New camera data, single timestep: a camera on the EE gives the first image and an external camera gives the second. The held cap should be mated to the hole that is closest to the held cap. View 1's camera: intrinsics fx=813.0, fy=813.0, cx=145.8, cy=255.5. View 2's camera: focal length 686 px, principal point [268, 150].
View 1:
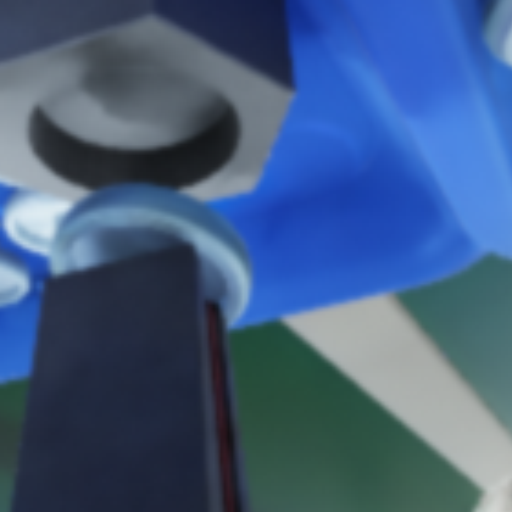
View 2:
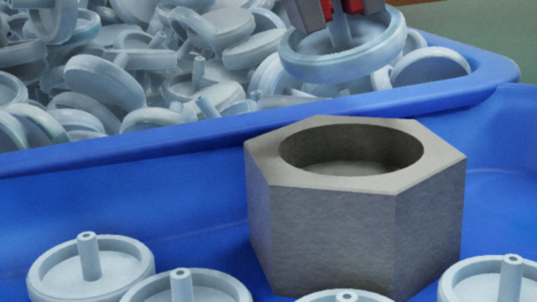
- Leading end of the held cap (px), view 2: [344, 53]
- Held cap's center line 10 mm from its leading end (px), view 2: [335, 17]
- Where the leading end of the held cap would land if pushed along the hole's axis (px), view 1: [153, 132]
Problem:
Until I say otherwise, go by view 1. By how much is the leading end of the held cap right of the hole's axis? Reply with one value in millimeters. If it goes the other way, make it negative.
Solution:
+3.4
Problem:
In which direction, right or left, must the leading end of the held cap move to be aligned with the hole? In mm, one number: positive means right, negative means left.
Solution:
-3.4
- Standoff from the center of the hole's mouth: 24.1 mm
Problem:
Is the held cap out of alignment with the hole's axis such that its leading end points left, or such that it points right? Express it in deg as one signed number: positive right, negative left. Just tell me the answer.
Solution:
+13
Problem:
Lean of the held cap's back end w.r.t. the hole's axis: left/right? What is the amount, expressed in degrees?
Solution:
13° left
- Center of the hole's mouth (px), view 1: [134, 137]
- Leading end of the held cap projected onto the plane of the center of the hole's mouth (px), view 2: [345, 142]
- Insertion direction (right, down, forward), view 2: [0.04, 0.93, 0.37]
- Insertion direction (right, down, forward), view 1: [0.00, -0.88, 0.48]
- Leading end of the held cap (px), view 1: [155, 252]
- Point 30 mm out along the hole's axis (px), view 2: [350, 32]
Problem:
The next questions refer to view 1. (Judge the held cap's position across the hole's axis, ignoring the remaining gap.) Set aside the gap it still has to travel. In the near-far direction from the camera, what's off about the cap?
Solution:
It's too near the camera.
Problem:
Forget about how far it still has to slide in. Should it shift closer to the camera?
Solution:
No
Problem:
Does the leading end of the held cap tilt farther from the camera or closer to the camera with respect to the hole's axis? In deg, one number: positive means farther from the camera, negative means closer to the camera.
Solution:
+12
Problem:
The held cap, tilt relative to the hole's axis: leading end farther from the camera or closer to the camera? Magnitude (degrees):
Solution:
12° farther
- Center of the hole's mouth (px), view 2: [350, 147]
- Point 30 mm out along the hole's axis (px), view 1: [133, 289]
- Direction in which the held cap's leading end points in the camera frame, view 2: [0.28, 0.81, 0.52]
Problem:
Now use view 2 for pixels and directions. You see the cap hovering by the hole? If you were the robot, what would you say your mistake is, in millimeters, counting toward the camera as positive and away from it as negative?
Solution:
-3.5 mm
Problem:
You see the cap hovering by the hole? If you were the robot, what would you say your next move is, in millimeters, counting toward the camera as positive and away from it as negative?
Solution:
+3.5 mm
